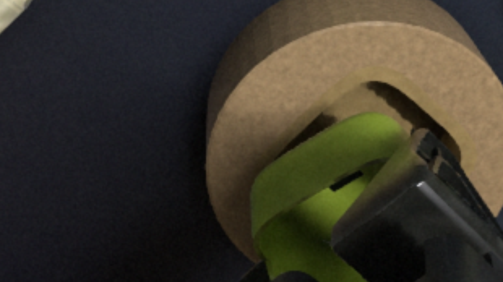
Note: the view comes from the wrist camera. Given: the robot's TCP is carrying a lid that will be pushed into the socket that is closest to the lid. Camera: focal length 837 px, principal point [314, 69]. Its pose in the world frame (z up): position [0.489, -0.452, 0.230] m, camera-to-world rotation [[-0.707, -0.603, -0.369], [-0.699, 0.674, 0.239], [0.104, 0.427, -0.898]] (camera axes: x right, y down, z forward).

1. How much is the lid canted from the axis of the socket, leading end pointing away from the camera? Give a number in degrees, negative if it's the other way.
-12
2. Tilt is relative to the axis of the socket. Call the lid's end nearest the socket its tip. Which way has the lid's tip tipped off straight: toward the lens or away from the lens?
Toward the lens, by 12°.
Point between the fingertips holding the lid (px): [357, 211]
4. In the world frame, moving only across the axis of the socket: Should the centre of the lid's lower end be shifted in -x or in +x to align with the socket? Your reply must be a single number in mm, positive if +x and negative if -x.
-10.0
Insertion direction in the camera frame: [-0.10, -0.43, 0.90]
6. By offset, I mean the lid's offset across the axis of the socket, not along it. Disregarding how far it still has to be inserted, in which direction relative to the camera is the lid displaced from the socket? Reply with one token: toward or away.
toward
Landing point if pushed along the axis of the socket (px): [338, 150]
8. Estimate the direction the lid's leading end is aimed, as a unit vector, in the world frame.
[0.18, -0.10, -0.98]
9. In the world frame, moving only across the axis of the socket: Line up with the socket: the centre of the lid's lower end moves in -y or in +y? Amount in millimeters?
-y, 0.9 mm
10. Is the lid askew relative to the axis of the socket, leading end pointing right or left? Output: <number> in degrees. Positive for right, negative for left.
0
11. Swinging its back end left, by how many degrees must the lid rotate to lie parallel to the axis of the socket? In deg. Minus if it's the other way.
0
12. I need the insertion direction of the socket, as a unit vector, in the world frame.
[0.00, 0.00, -1.00]
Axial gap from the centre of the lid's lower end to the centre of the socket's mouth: 13.0 mm
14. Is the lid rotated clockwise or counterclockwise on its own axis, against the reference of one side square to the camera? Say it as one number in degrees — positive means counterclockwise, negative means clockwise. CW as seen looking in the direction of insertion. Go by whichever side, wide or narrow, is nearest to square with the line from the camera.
22
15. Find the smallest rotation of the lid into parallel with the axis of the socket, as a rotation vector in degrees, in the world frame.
[6, 10, 0]
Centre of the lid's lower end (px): [344, 176]
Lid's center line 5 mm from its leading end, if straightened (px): [347, 186]
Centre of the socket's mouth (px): [365, 168]
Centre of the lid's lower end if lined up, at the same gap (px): [373, 194]
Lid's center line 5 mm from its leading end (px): [348, 189]
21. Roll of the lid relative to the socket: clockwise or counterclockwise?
Clockwise
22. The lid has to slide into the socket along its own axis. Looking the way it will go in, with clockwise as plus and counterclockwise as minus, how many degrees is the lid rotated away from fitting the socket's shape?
+10°
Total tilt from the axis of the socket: 12 degrees
